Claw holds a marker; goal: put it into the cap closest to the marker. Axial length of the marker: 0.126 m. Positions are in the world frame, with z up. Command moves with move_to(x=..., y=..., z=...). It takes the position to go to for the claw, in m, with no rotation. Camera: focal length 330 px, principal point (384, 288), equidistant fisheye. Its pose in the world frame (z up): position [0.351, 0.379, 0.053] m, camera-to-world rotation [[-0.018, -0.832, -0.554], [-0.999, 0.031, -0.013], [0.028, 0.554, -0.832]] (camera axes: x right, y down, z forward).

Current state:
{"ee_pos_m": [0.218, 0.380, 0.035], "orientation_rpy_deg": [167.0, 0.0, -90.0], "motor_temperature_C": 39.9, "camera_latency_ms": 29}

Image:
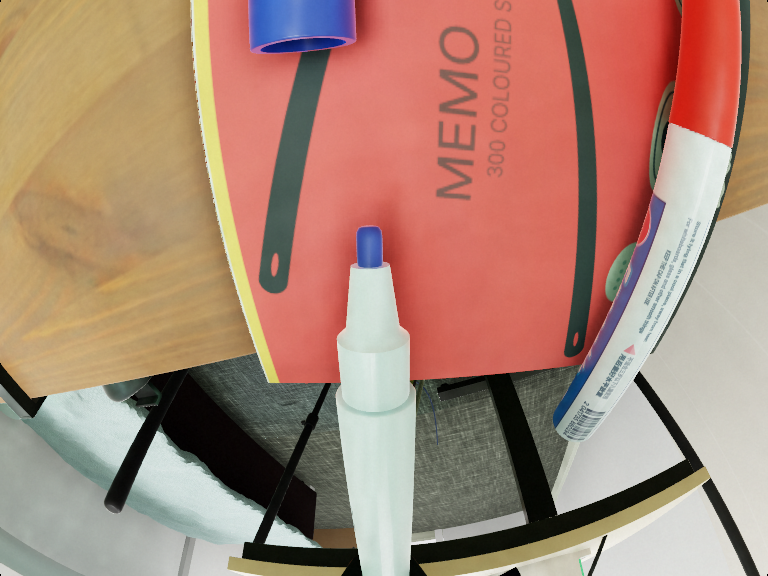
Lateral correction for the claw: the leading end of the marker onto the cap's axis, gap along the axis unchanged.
move_to(x=0.218, y=0.389, z=0.031)

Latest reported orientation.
[167.0, 0.0, -90.0]

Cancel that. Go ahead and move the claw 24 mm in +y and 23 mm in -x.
move_to(x=0.195, y=0.404, z=0.035)
